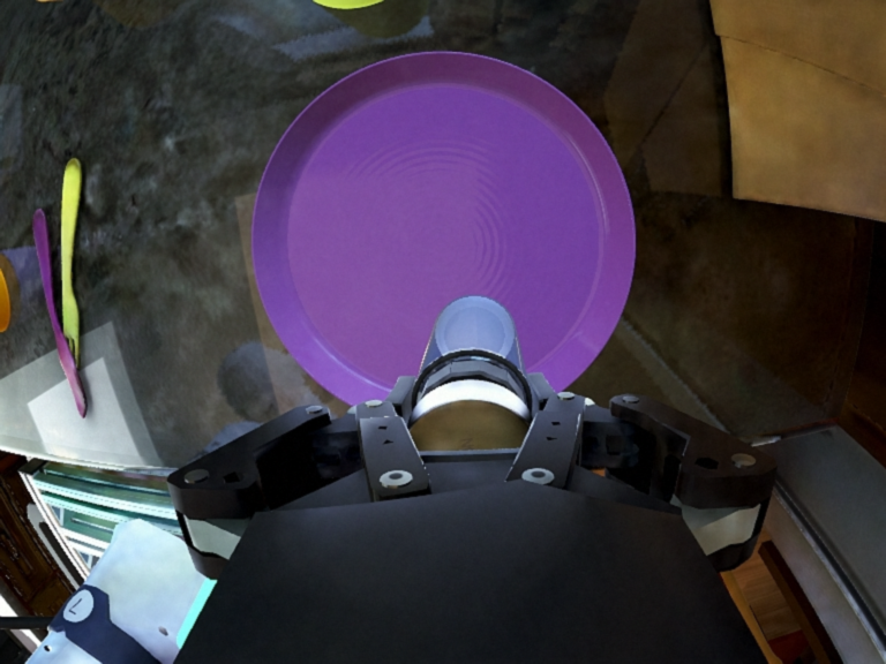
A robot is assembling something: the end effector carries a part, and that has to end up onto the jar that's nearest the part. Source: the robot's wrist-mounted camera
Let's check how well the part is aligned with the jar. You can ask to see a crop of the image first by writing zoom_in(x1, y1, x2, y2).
zoom_in(390, 340, 580, 530)
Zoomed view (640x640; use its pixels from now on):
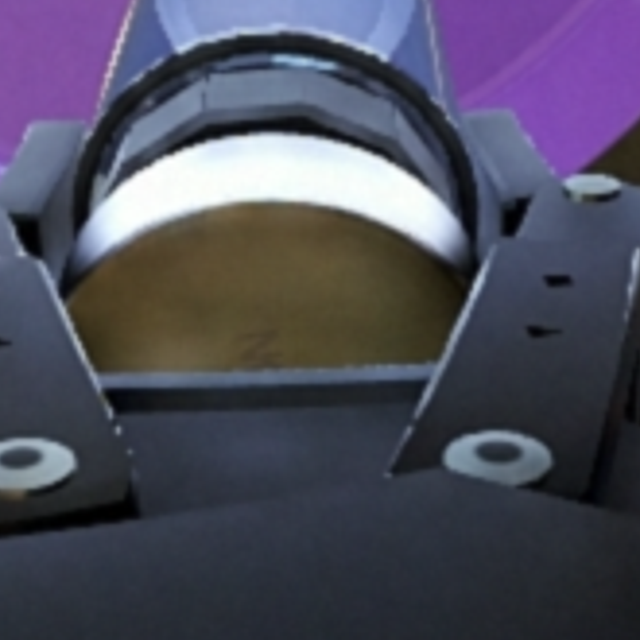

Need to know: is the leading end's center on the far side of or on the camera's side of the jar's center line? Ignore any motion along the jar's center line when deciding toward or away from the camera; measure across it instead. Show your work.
Leading end at (272, 327), jar at (272, 273)
Gap along the axis ≈ 1.5 mm
Pushed straight on, it lands at (272, 319)
Its miss has a component of 46.6 px away from the camera
Scale that way ≈ 8.45 px/mm
Offset = 46.6 / 8.45 = 5.5 mm
So: far side

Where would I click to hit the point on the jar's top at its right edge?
(459, 278)

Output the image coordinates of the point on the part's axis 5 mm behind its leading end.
(271, 355)

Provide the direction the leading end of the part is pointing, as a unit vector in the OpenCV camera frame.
[0.06, -0.33, 0.94]

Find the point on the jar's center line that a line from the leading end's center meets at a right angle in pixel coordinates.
(272, 280)

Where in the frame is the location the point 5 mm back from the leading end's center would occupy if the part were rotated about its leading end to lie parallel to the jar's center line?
(271, 355)
